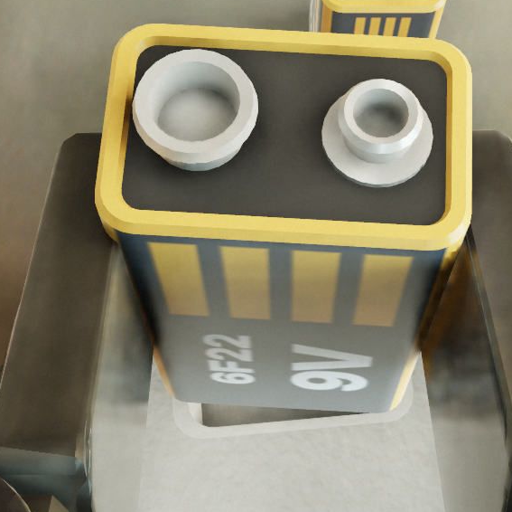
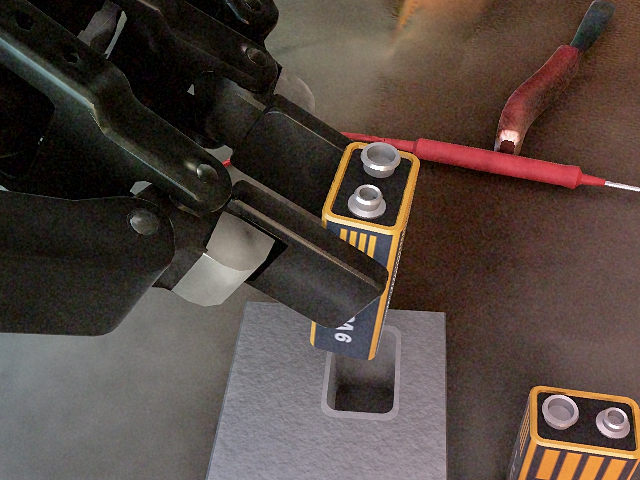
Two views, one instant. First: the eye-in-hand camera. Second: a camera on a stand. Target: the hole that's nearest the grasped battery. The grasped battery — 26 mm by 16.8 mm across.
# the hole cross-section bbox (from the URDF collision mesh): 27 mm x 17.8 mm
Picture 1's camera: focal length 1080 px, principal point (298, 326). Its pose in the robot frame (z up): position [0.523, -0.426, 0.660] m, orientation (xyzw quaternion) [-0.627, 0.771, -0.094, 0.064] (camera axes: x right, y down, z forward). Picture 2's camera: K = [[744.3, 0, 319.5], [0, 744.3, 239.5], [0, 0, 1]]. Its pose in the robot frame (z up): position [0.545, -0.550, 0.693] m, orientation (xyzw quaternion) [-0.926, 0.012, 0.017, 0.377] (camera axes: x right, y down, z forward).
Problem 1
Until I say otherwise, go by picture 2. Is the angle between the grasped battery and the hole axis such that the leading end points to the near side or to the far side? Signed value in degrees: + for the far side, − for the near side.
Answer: 1

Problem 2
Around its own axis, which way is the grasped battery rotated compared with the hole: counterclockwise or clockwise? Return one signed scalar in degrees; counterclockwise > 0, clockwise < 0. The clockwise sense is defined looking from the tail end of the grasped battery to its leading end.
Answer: -9

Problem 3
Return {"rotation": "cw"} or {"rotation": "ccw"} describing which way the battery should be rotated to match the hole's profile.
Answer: {"rotation": "ccw"}

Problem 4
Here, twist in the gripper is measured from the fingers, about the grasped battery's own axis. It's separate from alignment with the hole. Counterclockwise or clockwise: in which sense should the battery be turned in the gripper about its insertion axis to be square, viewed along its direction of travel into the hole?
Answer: Counterclockwise

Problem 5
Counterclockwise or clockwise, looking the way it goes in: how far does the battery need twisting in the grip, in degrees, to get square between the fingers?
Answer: counterclockwise, 4 degrees

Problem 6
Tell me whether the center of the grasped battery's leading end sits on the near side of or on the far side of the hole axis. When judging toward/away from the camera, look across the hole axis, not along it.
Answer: far side

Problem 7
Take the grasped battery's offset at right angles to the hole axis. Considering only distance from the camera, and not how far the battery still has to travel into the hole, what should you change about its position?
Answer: Move it closer to the camera

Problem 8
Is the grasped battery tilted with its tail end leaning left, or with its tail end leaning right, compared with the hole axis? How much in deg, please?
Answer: right, 6 deg

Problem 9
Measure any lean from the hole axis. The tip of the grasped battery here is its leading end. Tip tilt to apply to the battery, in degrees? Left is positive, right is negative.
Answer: -6°
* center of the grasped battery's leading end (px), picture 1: (286, 335)
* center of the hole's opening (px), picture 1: (289, 352)
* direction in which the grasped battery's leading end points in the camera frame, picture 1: [-0.01, 0.33, 0.94]
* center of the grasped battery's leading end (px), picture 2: (352, 315)
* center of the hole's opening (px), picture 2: (362, 368)
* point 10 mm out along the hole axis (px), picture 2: (362, 347)
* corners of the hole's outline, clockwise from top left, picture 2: (334, 327), (396, 331), (393, 414), (325, 409)
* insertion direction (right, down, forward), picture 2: [0.04, 0.70, 0.72]
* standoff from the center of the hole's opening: 22.4 mm
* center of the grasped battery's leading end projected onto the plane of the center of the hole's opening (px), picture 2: (353, 366)
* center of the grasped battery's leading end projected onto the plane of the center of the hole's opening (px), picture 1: (285, 372)

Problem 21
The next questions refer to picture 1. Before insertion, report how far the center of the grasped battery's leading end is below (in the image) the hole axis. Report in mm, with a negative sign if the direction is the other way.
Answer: 2.7

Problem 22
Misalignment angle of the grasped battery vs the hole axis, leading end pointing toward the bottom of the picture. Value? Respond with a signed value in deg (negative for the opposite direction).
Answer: 6
